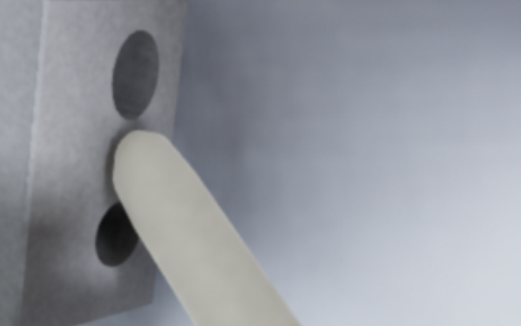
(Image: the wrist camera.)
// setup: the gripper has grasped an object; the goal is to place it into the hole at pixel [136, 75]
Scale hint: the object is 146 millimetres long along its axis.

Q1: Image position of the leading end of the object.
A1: (132, 150)

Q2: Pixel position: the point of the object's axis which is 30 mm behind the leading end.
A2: (216, 277)

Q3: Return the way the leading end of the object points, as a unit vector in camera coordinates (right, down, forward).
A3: [-0.47, -0.59, 0.65]

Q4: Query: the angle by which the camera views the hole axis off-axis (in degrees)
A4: 52°

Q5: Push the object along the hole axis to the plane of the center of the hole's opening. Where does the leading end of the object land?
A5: (121, 147)

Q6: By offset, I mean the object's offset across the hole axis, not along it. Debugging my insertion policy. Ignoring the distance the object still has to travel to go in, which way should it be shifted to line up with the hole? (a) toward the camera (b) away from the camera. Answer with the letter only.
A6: a

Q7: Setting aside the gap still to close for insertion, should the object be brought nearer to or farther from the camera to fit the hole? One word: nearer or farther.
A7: nearer

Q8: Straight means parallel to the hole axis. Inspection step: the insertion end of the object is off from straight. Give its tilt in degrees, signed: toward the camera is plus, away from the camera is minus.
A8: -21°

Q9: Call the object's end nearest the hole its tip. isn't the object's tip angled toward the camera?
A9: no

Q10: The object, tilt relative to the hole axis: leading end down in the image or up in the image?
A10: Up

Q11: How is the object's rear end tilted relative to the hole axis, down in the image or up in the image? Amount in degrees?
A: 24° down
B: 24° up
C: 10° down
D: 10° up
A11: A
